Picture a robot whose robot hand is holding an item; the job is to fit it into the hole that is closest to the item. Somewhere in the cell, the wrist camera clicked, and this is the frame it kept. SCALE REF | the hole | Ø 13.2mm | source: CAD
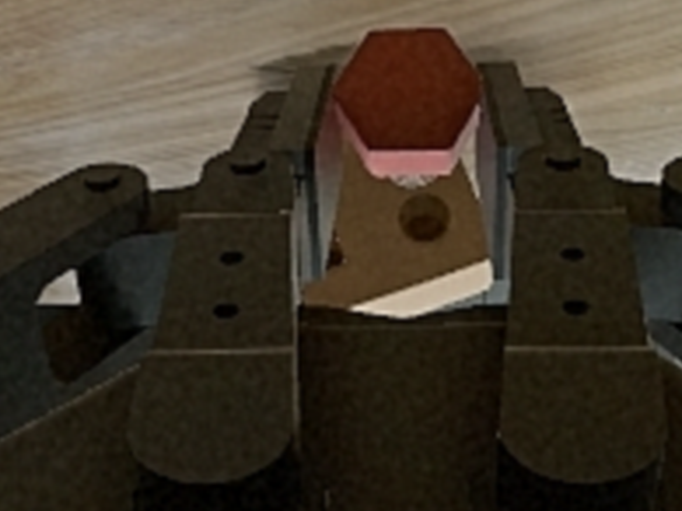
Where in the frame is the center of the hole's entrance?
(424, 217)
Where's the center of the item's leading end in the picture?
(412, 158)
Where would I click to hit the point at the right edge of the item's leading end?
(444, 157)
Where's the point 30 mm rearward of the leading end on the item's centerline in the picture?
(409, 97)
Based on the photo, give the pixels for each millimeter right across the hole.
4.0
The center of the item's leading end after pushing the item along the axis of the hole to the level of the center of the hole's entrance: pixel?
(414, 232)
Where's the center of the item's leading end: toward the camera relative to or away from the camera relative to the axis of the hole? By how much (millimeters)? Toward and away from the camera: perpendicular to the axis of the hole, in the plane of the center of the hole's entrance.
toward, 3.9 mm
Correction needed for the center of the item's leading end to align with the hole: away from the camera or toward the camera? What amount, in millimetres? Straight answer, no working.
away, 3.9 mm
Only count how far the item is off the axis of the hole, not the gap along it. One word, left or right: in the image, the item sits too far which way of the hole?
left
